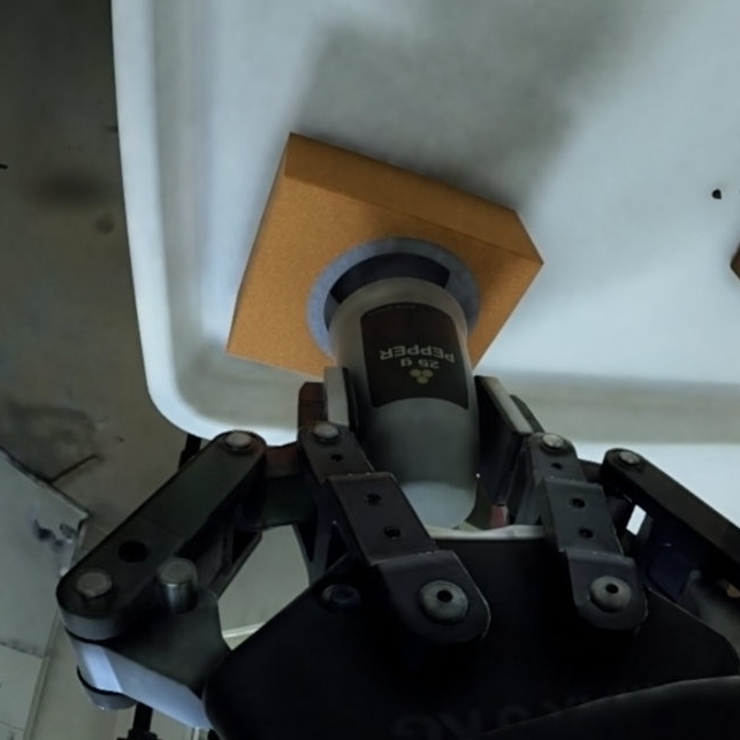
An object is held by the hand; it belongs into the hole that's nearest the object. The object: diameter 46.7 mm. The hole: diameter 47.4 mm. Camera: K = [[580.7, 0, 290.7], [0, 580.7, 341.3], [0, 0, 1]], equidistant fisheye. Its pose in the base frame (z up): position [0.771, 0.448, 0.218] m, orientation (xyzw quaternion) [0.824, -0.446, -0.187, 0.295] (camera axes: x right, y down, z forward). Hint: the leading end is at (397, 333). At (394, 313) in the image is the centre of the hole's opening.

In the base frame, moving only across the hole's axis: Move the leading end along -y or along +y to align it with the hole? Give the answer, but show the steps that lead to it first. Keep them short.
Move right ≈ 0.1 mm, along [0.71, -0.70, 0.00]
Move farther from the camera ≈ -7.1 mm, along [-0.70, -0.71, 0.00]
y: 0.1 × -0.7 + -7.1 × -0.71 = 5.0 mm
Answer: +y
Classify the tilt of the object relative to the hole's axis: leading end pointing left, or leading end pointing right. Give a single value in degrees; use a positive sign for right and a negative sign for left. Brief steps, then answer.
Leading end at (397, 333)
50 mm back along its center line: (412, 450)
If it were straight, that would be at (413, 450)
The difference has a component of 0.2 px left
At about 3.64 px/mm, that's 0.2 / 3.64 = 0.1 mm
Its back end leans asin(0.1 / 50) = 0° that way
Answer: 0
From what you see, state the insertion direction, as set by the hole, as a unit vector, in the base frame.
[0.00, 0.00, -1.00]
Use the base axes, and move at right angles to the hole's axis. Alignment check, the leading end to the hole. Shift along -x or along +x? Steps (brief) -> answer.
Move right ≈ 0.1 mm, along [0.71, -0.70, 0.00]
Move farther from the camera ≈ -7.1 mm, along [-0.70, -0.71, 0.00]
x: 0.1 × 0.71 + -7.1 × -0.7 = 5.0 mm
Answer: +x
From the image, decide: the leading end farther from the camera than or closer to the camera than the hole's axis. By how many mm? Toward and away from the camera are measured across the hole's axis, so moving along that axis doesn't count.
7.1 mm farther
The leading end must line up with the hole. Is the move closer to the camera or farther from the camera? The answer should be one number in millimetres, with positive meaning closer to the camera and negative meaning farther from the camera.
7.1
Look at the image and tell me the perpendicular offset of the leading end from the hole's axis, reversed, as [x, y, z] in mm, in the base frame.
[5.0, 5.0, 0.0]
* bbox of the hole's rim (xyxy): [323, 252, 464, 365]
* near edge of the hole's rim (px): (385, 253)
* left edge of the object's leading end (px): (329, 343)
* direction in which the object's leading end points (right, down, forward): [0.05, -0.65, 0.76]
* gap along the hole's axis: 2.1 mm
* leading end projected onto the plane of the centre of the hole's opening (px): (396, 329)
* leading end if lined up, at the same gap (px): (395, 317)
